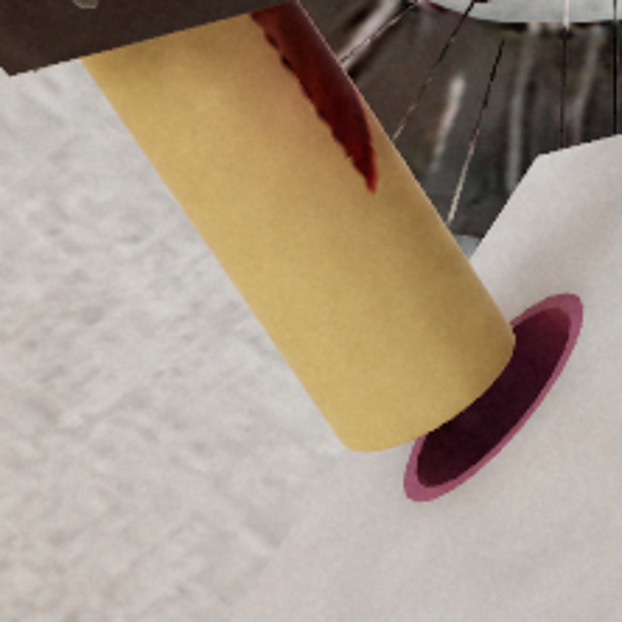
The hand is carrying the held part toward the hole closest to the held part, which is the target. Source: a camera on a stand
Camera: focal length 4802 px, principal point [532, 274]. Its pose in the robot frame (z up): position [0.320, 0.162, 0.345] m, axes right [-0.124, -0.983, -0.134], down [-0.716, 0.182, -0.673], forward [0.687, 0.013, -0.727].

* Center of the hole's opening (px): [492, 396]
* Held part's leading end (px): [428, 388]
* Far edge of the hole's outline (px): [465, 374]
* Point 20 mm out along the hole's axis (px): [315, 250]
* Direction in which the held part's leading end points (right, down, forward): [0.51, 0.78, 0.37]
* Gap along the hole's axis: 0.52 cm
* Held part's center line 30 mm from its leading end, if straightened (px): [156, 166]
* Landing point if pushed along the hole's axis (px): [474, 425]
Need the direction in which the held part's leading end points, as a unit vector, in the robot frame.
[-0.37, -0.35, -0.86]
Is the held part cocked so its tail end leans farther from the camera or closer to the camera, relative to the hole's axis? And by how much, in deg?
Closer, 5°
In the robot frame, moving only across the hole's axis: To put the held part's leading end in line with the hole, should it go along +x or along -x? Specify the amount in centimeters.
+x, 0.24 cm
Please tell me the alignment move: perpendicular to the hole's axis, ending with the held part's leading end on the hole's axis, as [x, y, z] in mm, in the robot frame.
[2.4, -1.9, 0.5]
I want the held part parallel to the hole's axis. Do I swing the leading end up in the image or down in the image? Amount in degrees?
Up, 16°
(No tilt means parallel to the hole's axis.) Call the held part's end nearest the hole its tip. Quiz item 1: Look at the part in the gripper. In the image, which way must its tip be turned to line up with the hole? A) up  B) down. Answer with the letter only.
A
